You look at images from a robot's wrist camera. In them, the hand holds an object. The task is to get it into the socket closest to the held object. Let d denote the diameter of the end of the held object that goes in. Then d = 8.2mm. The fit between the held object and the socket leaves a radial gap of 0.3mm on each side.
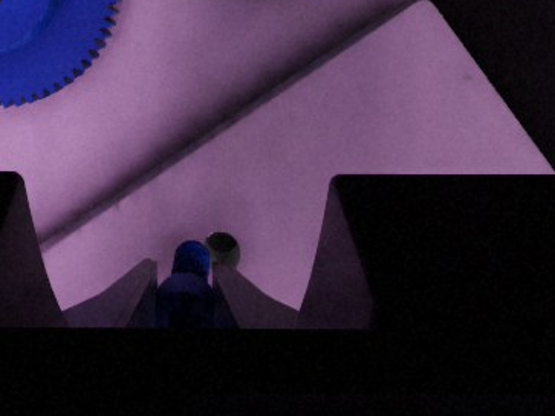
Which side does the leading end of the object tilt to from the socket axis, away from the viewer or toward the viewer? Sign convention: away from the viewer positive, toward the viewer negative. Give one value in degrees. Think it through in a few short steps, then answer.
Leading end at (192, 257)
20 mm back along its center line: (185, 303)
If it were straight, that would be at (185, 293)
The difference has a component of 10.2 px away from the viewer
At about 5.22 px/mm, that's 10.2 / 5.22 = 2.0 mm
Its tail end leans asin(2.0 / 20) = 6° that way, so its leading end points toward the viewer
So: -6

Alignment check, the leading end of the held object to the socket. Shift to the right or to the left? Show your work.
Leading end at (192, 257), socket at (220, 252)
Gap along the axis ≈ 6.9 mm
Pushed straight in, it lands at (194, 247)
Its miss has a component of 27.0 px to the left
Scale that way ≈ 4.21 px/mm
Offset = 27.0 / 4.21 = 6.4 mm
So: Right
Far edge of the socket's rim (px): (218, 272)
